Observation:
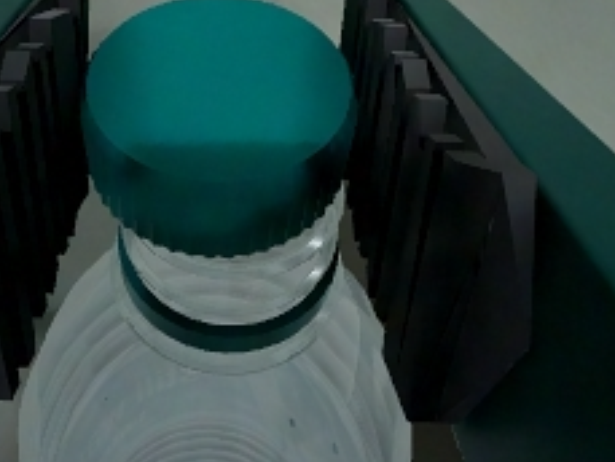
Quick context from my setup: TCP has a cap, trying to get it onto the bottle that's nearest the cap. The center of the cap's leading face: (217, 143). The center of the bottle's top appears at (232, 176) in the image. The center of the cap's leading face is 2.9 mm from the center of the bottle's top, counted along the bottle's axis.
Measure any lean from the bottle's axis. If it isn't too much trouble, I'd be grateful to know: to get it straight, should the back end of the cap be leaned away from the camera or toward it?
Away

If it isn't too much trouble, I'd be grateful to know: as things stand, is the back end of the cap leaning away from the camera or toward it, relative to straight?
Toward

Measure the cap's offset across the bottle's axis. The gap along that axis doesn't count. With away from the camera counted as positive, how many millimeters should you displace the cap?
-2.8 mm

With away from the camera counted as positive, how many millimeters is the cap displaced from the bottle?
2.8 mm
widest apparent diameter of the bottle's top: 227 px
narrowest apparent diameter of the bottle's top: 174 px
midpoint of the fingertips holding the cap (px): (217, 51)
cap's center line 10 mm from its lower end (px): (218, 87)
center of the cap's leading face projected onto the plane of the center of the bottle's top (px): (216, 159)
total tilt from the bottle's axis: 4°
